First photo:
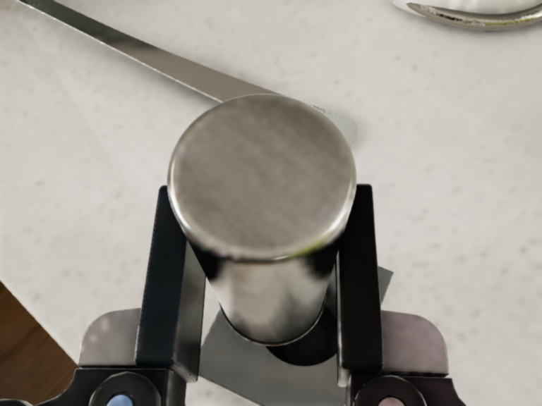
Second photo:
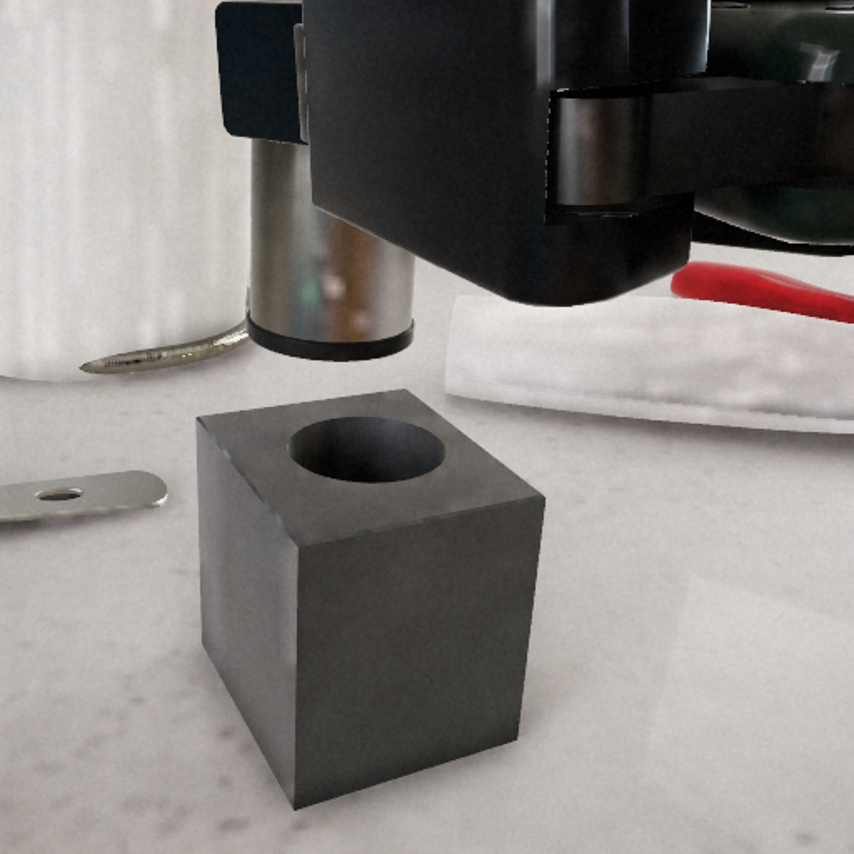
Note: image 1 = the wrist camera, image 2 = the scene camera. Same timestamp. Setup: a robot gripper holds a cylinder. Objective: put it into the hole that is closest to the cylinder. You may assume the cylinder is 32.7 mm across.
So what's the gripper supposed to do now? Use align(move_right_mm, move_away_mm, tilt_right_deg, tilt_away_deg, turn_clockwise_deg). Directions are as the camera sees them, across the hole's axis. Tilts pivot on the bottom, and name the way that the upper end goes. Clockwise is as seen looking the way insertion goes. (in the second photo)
align(8.2, 6.2, -1, 0, 0)
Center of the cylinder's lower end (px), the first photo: (272, 292)
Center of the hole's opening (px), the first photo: (303, 316)
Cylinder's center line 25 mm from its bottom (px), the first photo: (270, 268)
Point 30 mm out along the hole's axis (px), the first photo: (305, 296)
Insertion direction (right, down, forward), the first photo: [0.04, 0.41, 0.91]
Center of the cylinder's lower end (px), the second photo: (330, 334)
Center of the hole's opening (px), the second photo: (367, 447)
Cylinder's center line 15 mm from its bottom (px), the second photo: (333, 259)
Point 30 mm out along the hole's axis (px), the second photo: (372, 312)
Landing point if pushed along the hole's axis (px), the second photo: (327, 458)
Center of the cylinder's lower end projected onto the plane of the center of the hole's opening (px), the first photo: (274, 311)
